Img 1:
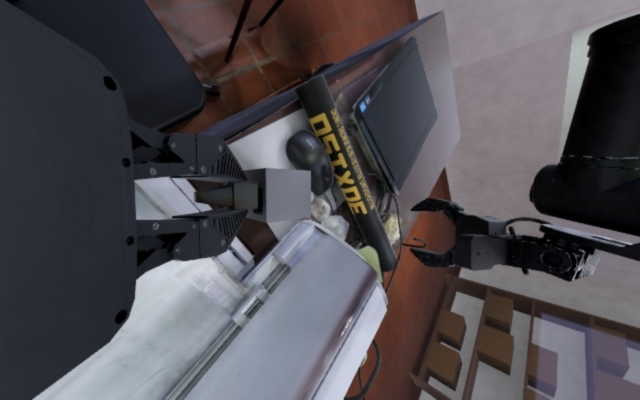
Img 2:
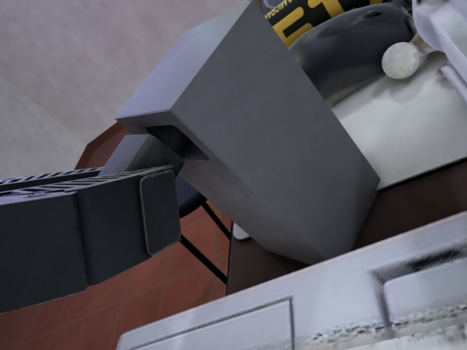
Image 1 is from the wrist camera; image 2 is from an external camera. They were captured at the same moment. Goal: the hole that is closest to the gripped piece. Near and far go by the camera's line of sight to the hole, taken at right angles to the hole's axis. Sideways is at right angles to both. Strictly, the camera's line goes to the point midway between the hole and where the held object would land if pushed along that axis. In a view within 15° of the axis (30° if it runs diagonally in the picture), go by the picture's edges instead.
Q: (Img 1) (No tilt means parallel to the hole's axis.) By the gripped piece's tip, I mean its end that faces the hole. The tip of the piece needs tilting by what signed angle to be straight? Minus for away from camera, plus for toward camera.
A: -4°
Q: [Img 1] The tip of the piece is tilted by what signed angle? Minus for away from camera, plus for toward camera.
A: +4°
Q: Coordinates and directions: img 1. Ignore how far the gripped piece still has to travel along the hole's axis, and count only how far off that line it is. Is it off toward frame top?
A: Yes
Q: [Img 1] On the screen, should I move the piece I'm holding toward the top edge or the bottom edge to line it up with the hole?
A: bottom
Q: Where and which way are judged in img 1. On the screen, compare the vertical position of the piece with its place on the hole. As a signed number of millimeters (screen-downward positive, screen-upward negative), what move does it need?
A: +6 mm
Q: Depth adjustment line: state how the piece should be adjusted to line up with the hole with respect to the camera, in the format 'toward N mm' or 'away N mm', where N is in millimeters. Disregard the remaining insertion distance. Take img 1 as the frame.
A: away 4 mm
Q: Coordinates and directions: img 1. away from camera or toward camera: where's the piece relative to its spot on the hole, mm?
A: toward camera, 4 mm
